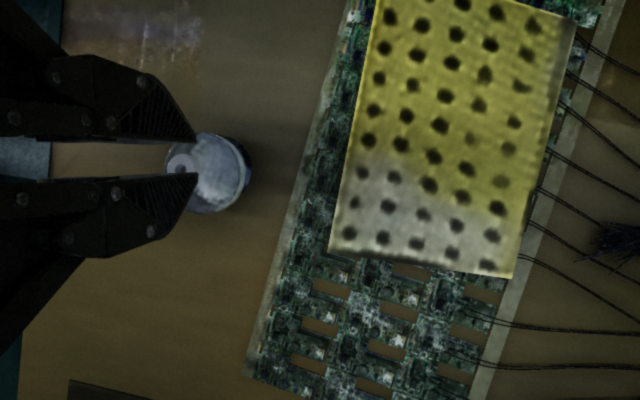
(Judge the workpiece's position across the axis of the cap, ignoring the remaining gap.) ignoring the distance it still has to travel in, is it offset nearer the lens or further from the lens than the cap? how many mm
nearer the lens, 7.5 mm
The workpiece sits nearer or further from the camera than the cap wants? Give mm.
Nearer, 7.5 mm.
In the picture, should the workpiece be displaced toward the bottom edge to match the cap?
Yes
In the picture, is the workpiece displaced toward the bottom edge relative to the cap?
No
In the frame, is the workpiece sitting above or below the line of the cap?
Above
